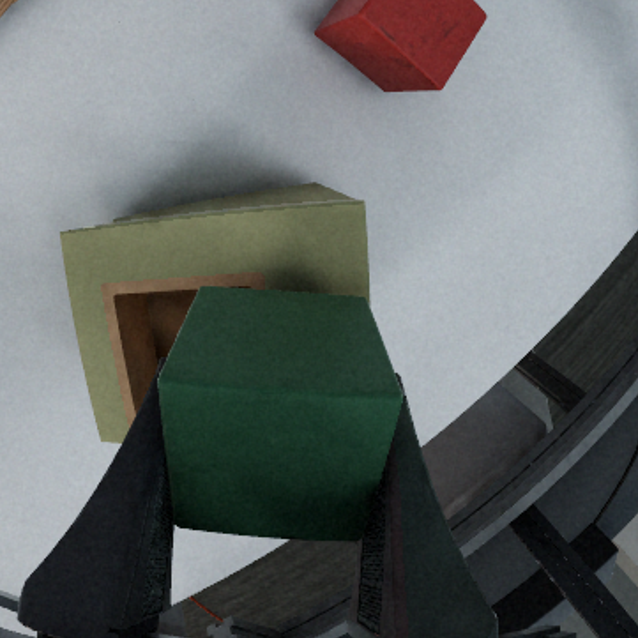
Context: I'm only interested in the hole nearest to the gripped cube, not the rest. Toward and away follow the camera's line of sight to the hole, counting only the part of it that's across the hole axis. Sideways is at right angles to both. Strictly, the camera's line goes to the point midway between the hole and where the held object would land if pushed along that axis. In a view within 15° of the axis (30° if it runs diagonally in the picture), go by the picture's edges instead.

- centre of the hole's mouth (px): [188, 359]
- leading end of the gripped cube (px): [278, 362]
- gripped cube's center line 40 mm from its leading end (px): [272, 448]
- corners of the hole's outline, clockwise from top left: [112, 294], [252, 285], [265, 422], [136, 420]
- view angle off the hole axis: 27 degrees
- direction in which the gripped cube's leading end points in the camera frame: [0.09, -0.39, 0.91]
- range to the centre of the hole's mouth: 15.9 cm
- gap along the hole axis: 11.0 mm
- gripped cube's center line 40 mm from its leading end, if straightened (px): [261, 424]
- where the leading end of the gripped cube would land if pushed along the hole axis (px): [281, 350]
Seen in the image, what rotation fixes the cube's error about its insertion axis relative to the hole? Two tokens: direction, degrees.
anticlockwise 9
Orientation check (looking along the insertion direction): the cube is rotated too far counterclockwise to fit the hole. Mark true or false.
False
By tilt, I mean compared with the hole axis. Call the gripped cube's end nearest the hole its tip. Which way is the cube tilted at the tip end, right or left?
Left
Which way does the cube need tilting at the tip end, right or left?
Right
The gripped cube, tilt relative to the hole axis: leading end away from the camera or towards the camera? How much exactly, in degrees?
towards, 7 degrees
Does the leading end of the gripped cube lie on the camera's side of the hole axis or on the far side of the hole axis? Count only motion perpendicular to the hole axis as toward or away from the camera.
camera's side
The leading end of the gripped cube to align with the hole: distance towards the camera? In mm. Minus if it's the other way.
-20.3
